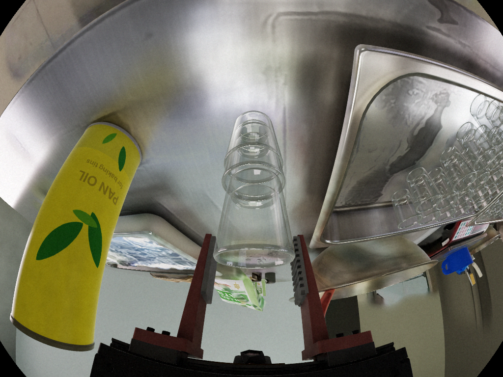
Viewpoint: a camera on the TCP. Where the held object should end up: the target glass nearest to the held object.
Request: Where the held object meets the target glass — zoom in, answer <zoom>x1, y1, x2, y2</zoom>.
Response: <zoom>140, 150, 320, 330</zoom>
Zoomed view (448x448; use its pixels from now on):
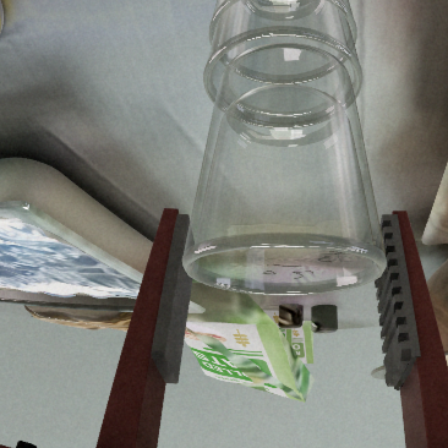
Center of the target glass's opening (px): (283, 87)
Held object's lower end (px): (285, 81)
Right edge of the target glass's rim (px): (356, 87)
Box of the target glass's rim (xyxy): [209, 37, 356, 126]
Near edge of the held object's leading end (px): (285, 39)
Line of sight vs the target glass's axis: 53 degrees
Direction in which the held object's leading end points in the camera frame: [0.01, -0.82, 0.57]
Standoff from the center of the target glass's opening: 3.1 mm
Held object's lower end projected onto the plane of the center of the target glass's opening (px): (285, 74)
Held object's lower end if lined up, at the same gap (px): (283, 95)
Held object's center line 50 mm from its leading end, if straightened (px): (286, 236)
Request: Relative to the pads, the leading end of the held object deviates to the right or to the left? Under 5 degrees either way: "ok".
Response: ok
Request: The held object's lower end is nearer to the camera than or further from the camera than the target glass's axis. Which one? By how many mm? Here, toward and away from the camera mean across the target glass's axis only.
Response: Nearer, 6.9 mm
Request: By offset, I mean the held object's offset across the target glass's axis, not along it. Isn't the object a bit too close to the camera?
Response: Yes
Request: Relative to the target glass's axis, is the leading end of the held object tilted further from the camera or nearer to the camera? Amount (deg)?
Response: Nearer, 1 degree
